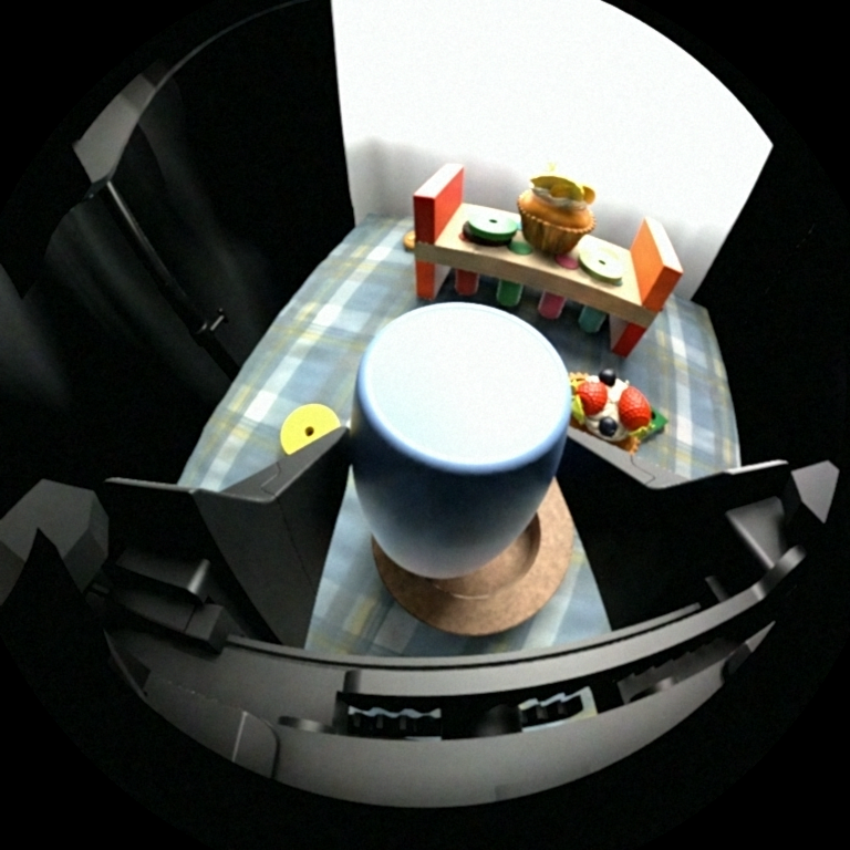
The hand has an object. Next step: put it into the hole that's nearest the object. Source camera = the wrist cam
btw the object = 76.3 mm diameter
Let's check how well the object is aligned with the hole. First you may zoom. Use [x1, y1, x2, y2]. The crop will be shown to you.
[210, 290, 610, 690]
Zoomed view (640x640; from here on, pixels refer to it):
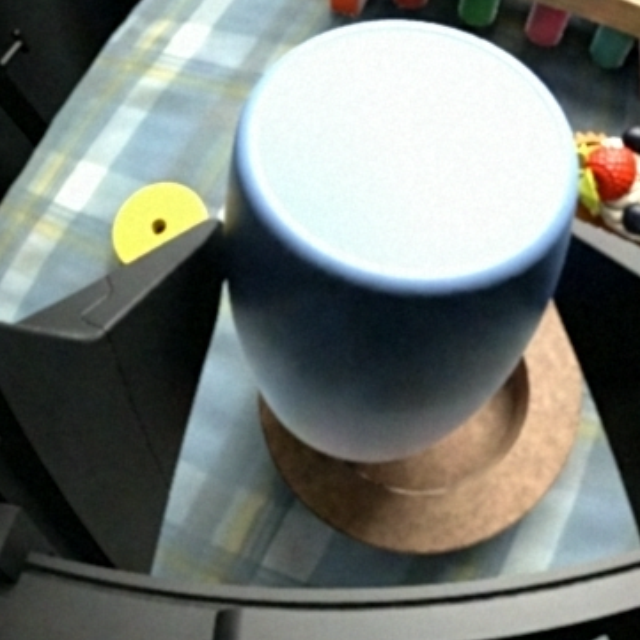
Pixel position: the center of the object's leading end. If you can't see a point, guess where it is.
(372, 344)
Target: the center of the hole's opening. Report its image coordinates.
(426, 387)
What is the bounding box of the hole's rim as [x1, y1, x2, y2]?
[317, 285, 529, 494]
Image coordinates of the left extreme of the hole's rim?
(317, 388)
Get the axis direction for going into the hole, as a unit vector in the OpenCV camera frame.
[0.01, 0.44, 0.90]
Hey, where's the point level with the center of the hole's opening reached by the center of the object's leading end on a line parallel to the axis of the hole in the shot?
(369, 355)
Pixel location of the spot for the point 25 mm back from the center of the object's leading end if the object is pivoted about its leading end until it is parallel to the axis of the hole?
(375, 324)
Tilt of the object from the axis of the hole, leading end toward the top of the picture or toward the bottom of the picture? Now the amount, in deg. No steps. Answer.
4° down
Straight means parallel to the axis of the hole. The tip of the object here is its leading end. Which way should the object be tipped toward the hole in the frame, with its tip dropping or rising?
rising
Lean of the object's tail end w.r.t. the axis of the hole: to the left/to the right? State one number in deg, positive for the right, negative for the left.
+1
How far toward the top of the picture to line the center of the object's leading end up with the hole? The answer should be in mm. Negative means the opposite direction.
-12
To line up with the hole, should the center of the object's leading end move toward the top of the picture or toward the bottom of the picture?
down
